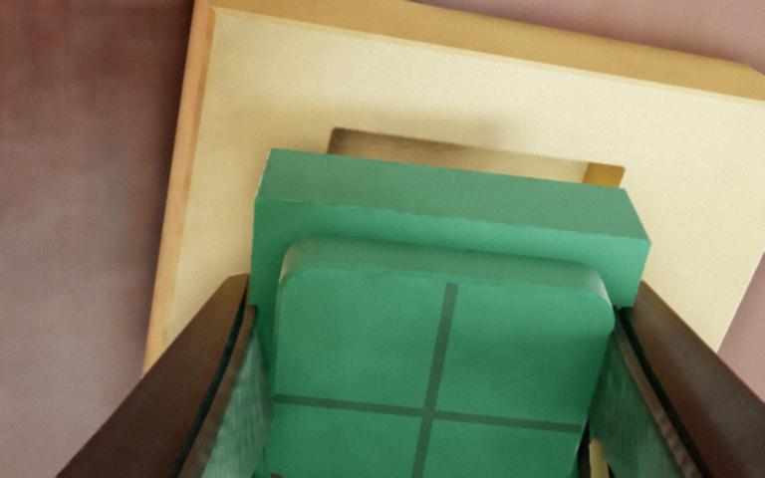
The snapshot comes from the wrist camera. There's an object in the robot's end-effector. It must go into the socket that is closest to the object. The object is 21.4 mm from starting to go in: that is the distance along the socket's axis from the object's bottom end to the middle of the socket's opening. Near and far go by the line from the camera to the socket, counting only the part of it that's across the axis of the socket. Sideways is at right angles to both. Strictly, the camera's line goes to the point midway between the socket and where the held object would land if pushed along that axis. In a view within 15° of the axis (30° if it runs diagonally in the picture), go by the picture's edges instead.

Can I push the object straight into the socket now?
No. Tilt the object's rear end 13° right and 6° to the far side, pivoting on its leading end. Roll it 7° clockwise, as seen from its rear end. Shift the object 4 mm right and 13 mm to the far side. Then slide it straight in.
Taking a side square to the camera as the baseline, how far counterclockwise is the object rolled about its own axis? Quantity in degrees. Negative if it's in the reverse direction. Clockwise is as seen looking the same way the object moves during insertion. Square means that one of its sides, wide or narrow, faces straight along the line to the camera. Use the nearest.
-10
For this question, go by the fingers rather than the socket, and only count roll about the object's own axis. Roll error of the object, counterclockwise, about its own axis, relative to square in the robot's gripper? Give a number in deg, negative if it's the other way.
-8
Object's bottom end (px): (424, 316)
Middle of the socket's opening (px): (445, 284)
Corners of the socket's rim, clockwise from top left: (332, 126), (626, 166), (535, 408), (272, 396)
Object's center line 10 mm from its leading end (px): (427, 382)
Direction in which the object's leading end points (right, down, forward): [0.02, -0.49, 0.87]
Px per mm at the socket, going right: 8.2
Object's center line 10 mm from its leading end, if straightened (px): (454, 380)
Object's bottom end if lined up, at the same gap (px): (504, 393)
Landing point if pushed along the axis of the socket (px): (375, 213)
